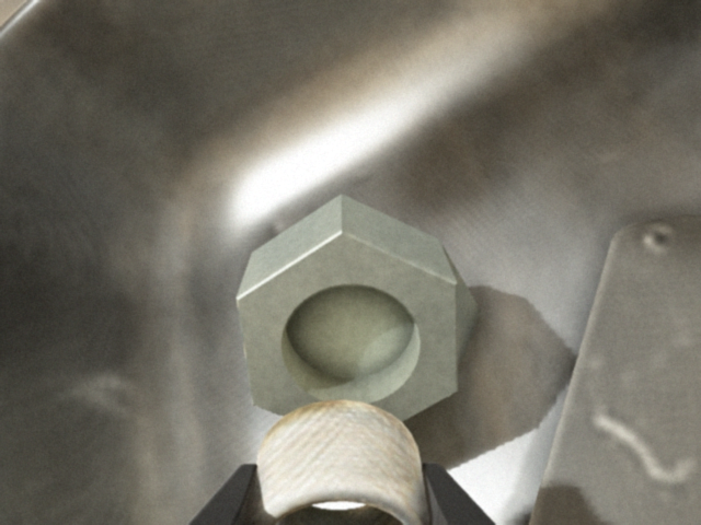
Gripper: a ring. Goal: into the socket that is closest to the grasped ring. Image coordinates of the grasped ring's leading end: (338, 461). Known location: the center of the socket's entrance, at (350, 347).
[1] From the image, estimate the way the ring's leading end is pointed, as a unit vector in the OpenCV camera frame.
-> [-0.02, -0.46, 0.89]
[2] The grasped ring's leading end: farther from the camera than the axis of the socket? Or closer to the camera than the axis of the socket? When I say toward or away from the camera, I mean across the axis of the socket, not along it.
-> Farther
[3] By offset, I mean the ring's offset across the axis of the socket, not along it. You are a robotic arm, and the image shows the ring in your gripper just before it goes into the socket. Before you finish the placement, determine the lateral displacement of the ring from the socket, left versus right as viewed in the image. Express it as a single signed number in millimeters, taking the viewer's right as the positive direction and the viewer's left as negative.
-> -3 mm
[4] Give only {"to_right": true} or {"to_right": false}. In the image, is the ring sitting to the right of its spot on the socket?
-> {"to_right": false}
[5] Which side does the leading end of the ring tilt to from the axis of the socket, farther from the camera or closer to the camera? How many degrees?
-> Closer, 5.0°
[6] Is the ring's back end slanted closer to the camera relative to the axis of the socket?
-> No
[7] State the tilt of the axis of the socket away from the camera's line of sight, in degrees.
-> 29.9°
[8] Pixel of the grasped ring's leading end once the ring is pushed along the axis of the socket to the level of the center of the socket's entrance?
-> (339, 359)
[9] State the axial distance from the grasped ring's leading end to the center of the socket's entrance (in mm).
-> 36 mm
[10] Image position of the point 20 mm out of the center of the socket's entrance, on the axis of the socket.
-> (352, 396)
